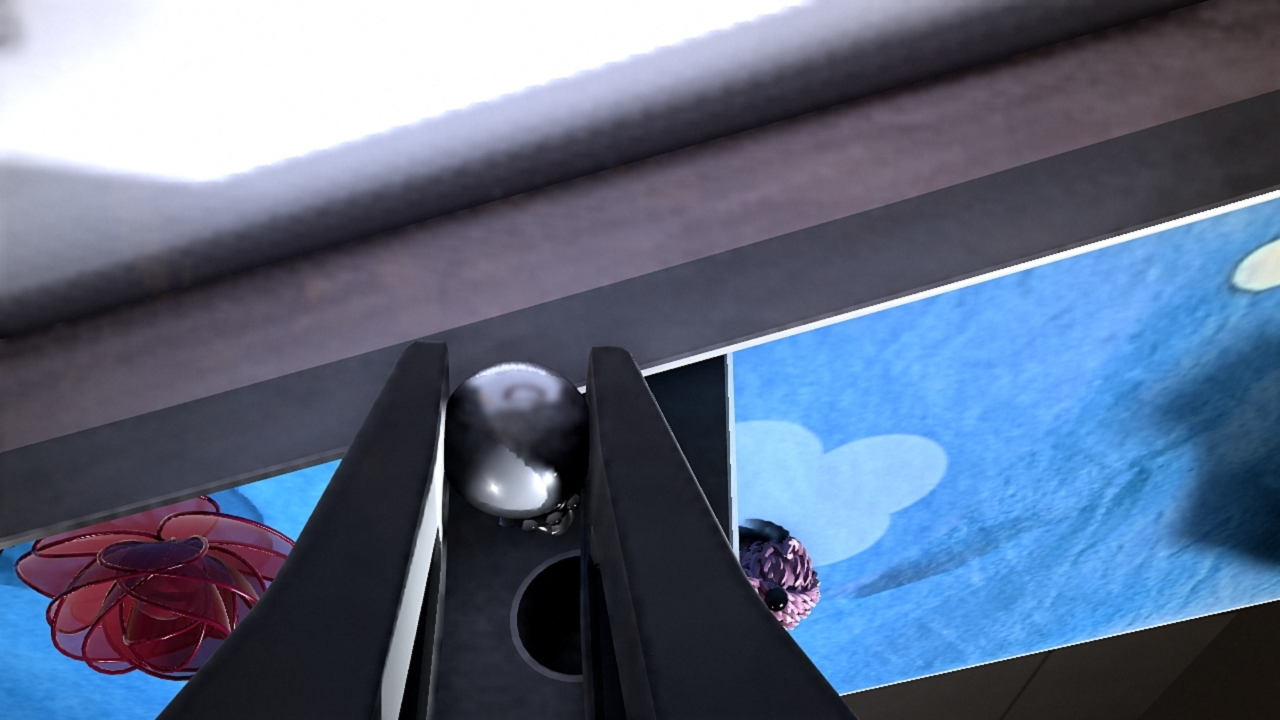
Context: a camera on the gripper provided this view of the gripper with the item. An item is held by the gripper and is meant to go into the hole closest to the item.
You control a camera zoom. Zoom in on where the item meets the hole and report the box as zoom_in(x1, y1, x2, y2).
zoom_in(340, 290, 770, 720)
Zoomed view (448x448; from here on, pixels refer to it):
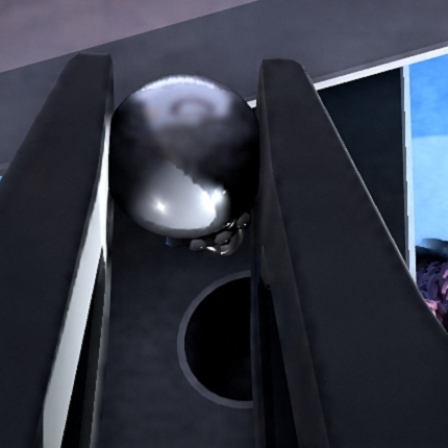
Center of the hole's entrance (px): [250, 336]
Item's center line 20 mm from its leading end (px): [173, 128]
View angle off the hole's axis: 27°
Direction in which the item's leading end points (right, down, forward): [0.14, 0.60, 0.78]
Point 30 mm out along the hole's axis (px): [198, 189]
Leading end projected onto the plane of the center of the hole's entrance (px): [260, 358]
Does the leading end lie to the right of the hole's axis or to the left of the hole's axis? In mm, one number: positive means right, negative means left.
0.2
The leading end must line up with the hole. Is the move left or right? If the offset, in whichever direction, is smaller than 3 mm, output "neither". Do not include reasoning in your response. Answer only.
neither
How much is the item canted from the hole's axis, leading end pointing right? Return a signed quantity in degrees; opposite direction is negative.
1
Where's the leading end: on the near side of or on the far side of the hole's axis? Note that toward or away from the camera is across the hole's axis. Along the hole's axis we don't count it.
Near side
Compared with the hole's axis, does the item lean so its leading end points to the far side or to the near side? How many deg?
Near side, 1°
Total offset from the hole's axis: 2.7 mm
